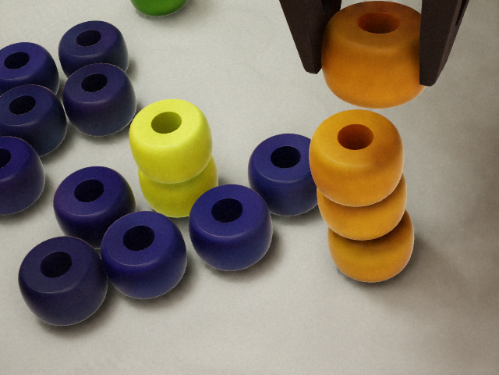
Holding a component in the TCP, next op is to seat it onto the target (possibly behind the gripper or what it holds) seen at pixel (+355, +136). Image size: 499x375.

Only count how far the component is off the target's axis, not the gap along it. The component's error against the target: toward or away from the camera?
Toward

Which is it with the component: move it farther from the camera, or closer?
Move it farther from the camera, 10.4 mm.

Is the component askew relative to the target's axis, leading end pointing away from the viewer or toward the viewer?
toward

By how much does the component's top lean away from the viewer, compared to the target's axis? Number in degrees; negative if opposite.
9.3

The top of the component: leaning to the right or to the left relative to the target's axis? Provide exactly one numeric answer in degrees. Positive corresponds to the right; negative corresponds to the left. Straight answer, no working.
3.5

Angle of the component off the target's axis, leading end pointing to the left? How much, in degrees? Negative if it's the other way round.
3.5
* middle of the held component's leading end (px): (375, 84)
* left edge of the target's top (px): (313, 137)
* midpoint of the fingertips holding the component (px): (374, 69)
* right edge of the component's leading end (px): (424, 84)
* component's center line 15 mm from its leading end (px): (378, 34)
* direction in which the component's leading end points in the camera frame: [0.04, 0.77, 0.64]
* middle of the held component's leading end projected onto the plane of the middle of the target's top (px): (376, 161)
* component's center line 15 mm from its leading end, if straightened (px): (374, 40)
